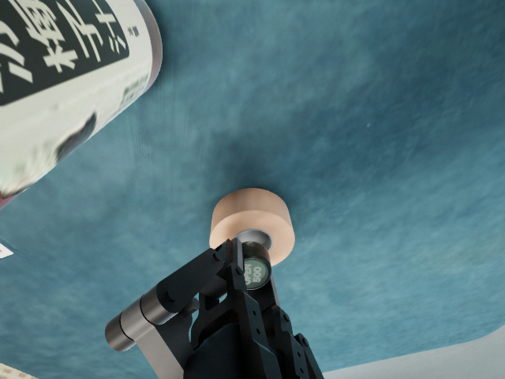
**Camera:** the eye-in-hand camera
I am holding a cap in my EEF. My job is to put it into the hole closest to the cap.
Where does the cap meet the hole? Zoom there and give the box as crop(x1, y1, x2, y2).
crop(190, 210, 290, 310)
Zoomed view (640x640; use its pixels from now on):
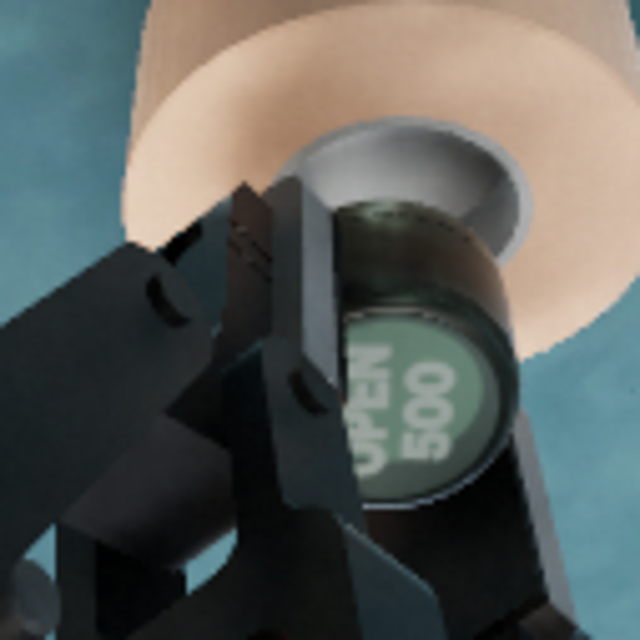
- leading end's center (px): (382, 305)
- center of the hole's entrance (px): (398, 215)
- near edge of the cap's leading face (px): (374, 197)
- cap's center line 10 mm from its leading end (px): (386, 357)
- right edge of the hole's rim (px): (520, 208)
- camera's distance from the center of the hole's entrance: 21.3 cm

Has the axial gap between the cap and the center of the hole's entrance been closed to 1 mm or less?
no
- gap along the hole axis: 16.0 mm
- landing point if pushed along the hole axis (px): (376, 206)
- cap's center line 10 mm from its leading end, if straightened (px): (385, 375)

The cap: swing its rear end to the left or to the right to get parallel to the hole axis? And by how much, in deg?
1.0° left

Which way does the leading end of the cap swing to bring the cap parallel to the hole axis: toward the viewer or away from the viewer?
toward

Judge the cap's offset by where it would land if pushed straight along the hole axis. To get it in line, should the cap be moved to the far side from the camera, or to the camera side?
To the far side from the camera, 2.0 mm.

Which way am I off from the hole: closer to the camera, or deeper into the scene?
Closer to the camera.
